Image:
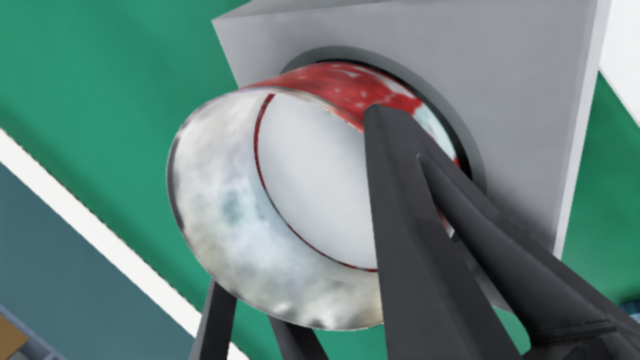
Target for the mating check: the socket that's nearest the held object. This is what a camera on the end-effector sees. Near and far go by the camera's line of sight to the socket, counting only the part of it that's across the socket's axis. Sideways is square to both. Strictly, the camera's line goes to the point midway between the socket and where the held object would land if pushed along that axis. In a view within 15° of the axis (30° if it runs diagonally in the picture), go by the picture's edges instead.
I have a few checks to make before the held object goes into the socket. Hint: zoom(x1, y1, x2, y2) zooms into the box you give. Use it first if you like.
zoom(210, 0, 560, 350)
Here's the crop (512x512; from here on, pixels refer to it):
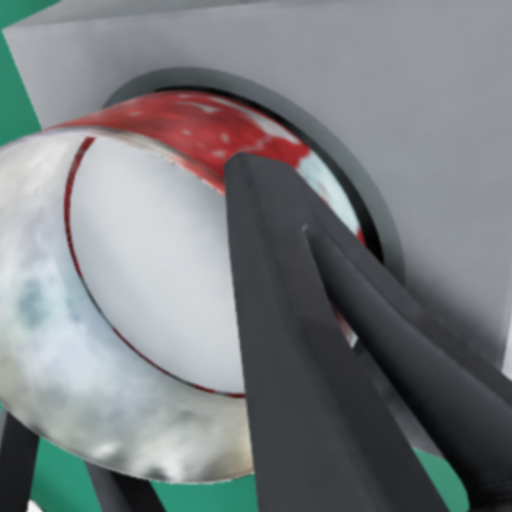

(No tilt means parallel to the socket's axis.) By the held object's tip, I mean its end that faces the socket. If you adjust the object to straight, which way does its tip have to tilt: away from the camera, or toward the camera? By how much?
Toward the camera, 15 degrees

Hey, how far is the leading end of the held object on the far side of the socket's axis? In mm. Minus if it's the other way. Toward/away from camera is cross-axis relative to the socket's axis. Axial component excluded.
-1.4

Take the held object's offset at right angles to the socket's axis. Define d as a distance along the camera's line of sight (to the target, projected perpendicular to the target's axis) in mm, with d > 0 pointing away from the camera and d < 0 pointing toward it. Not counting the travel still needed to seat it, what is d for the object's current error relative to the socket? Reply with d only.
-1.4

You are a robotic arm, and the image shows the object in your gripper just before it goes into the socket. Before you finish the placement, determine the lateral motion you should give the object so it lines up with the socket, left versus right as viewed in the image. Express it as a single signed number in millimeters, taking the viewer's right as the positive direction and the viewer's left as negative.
+1.1 mm

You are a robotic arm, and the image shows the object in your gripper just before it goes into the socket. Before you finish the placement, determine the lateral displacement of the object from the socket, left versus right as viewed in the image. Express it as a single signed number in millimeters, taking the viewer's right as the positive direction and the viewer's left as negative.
-1.1 mm
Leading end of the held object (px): (196, 258)
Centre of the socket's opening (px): (222, 237)
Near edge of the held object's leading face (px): (310, 140)
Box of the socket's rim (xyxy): [100, 86, 384, 354]
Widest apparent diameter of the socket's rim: 327 px
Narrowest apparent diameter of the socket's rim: 212 px
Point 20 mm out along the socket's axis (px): (179, 282)
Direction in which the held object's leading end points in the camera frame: [0.52, -0.42, 0.74]
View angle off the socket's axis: 50°
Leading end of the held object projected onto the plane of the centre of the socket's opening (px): (222, 231)
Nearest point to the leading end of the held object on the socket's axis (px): (197, 264)
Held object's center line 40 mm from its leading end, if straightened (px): (92, 369)
